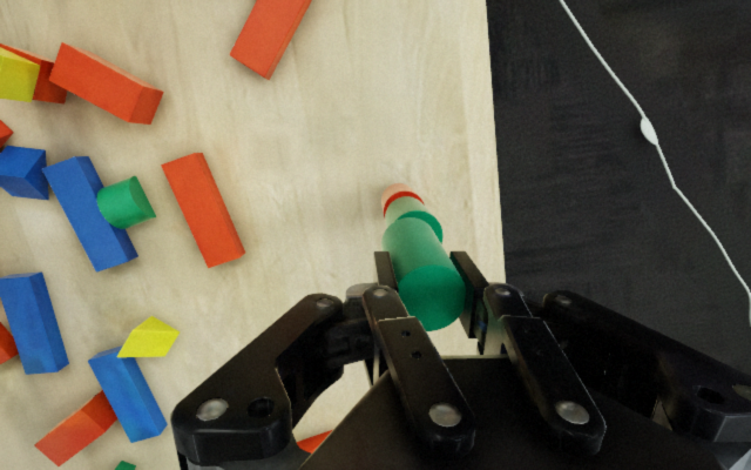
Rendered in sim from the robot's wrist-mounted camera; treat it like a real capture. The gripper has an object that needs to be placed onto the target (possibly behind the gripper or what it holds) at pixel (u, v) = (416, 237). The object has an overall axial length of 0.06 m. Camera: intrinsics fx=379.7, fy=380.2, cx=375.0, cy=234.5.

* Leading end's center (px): [408, 243]
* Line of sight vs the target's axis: 15.0°
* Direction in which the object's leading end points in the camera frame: [-0.06, -0.35, 0.93]
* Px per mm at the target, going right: 1.8
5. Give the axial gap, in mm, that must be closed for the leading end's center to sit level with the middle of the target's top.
Unclear from nearly end-on: about 0 to 7 mm. A look from the side would help.
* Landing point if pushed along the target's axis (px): [407, 241]
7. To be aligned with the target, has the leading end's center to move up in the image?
Yes
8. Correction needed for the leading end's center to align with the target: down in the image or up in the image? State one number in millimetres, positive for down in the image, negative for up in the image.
-2.3
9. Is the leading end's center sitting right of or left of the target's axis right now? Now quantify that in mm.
Left, 4.6 mm
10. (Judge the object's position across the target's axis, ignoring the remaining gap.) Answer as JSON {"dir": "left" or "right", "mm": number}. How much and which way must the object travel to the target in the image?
{"dir": "right", "mm": 4.6}
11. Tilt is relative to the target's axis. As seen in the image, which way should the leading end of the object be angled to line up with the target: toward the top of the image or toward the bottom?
bottom
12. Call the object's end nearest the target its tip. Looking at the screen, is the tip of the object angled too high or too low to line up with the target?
Too high
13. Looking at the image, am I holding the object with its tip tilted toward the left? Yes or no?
Yes
